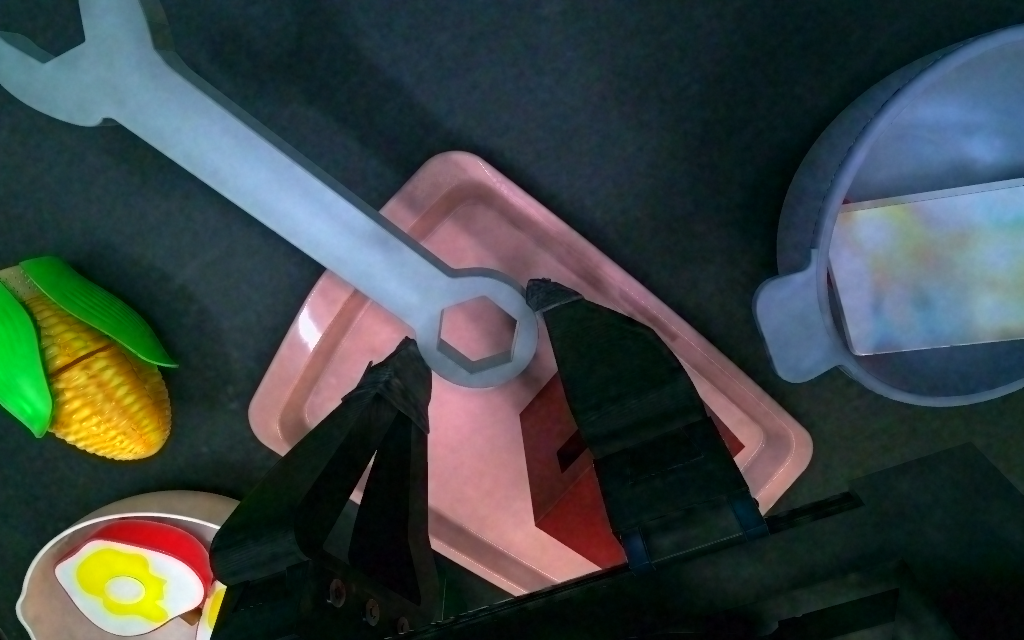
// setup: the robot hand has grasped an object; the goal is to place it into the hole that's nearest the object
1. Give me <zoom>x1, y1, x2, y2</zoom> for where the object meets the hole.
<zoom>190, 60, 770, 640</zoom>
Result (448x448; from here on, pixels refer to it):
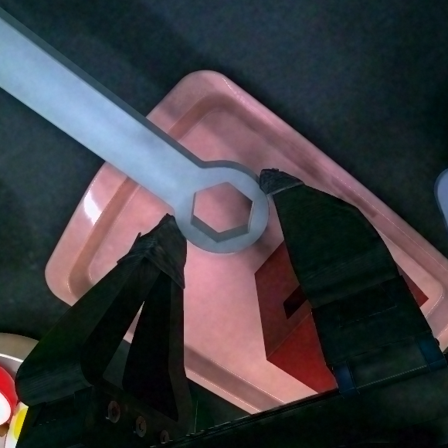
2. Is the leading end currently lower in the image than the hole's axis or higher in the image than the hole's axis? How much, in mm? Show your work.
Leading end at [258, 233], hole at [313, 280]
Gap along the axis ≈ 30.7 mm
Pushed straight in, it lands at [312, 273]
Its miss has a component of 5.2 px toward the top of the picture
Scale that way ≈ 2.34 px/mm
Offset = 5.2 / 2.34 = 2.2 mm
Final answer: 2.2 mm higher
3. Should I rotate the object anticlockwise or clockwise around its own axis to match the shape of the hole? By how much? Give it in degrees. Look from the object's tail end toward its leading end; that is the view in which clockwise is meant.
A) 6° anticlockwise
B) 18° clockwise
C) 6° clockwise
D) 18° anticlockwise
A
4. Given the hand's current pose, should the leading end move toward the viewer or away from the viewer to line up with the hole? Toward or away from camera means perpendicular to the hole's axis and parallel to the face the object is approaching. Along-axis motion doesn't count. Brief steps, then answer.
Leading end at [258, 233], hole at [313, 280]
Gap along the axis ≈ 30.7 mm
Pushed straight in, it lands at [312, 273]
Its miss has a component of 4.8 px away from the viewer
Scale that way ≈ 1.11 px/mm
Offset = 4.8 / 1.11 = 4.3 mm
Final answer: toward
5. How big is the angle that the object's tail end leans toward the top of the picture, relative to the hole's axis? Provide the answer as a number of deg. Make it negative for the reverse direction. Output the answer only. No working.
0
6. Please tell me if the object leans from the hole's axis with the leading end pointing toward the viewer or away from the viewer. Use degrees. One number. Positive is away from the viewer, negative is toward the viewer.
1
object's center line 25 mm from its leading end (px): [210, 198]
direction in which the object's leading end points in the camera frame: [0.77, 0.58, 0.25]
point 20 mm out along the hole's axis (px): [277, 254]
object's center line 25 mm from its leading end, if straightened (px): [210, 198]
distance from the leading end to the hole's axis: 4.8 mm
